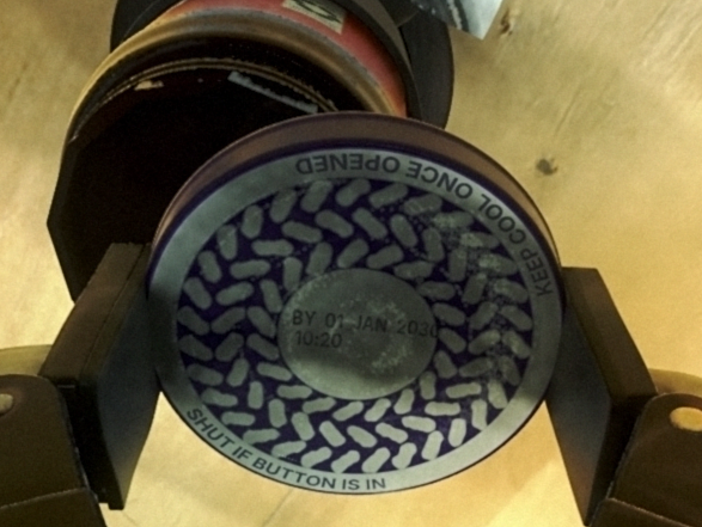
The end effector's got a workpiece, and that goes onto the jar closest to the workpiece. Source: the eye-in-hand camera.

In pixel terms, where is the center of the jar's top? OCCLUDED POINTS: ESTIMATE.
[218, 245]
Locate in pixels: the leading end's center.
[358, 308]
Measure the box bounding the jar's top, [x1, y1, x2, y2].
[49, 81, 381, 383]
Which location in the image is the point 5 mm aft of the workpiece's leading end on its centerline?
[357, 325]
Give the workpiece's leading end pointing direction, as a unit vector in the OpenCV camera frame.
[-0.05, -0.53, 0.84]
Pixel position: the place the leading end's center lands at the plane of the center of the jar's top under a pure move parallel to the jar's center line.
[361, 255]
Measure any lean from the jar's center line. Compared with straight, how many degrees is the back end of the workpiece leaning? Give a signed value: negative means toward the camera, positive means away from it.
+5°
